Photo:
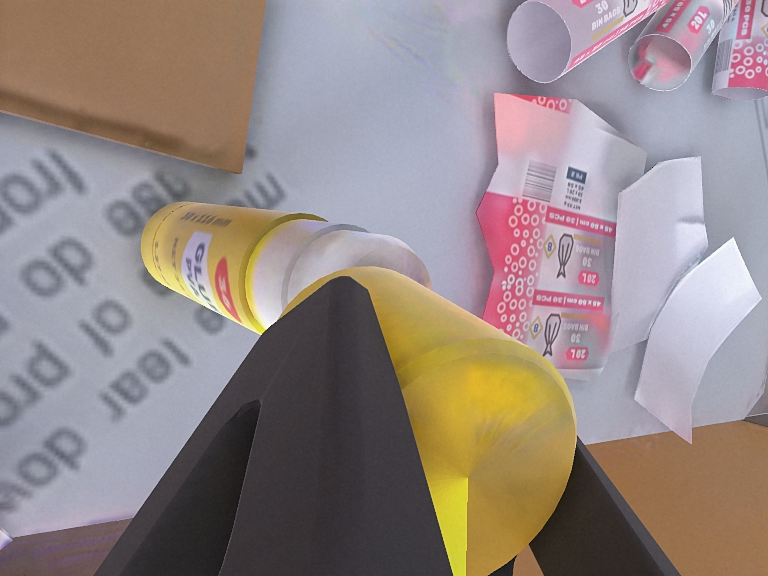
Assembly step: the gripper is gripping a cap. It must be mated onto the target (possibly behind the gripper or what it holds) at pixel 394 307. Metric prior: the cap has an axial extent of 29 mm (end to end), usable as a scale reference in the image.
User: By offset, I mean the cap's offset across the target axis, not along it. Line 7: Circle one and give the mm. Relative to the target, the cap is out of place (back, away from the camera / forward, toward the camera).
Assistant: Forward, toward the camera, 5.8 mm
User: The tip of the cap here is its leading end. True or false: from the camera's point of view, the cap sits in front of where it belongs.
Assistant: True
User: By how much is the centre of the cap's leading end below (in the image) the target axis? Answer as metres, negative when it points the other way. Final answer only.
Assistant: 0.0086
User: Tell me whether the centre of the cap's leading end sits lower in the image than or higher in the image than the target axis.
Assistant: Lower
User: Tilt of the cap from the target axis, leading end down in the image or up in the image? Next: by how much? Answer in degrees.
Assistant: 11 degrees up
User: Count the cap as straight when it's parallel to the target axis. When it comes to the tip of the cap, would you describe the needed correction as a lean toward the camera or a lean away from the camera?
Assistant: Toward
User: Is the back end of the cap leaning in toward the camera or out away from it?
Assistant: toward
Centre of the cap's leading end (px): [359, 359]
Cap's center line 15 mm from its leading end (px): [404, 408]
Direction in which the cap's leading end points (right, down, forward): [-0.37, -0.25, 0.89]
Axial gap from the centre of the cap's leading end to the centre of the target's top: 0.0038 m
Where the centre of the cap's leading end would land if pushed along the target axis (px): [344, 352]
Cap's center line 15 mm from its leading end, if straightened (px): [432, 391]
